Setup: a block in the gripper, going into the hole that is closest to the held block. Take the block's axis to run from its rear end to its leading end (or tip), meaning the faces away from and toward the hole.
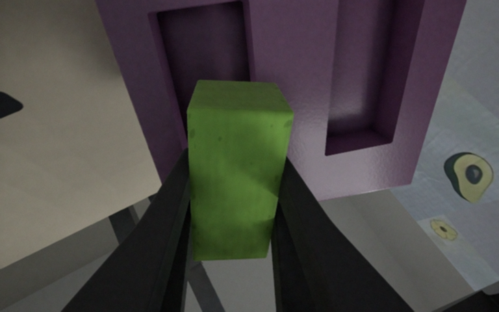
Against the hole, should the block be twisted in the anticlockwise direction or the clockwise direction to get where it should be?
anticlockwise
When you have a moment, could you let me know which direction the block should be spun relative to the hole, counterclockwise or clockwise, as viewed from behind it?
Counterclockwise
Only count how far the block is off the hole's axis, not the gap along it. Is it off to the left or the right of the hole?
right
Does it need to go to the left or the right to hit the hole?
left
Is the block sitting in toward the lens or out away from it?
out
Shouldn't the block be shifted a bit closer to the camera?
Yes
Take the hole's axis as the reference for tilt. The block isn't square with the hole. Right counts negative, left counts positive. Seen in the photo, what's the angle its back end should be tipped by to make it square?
-4°
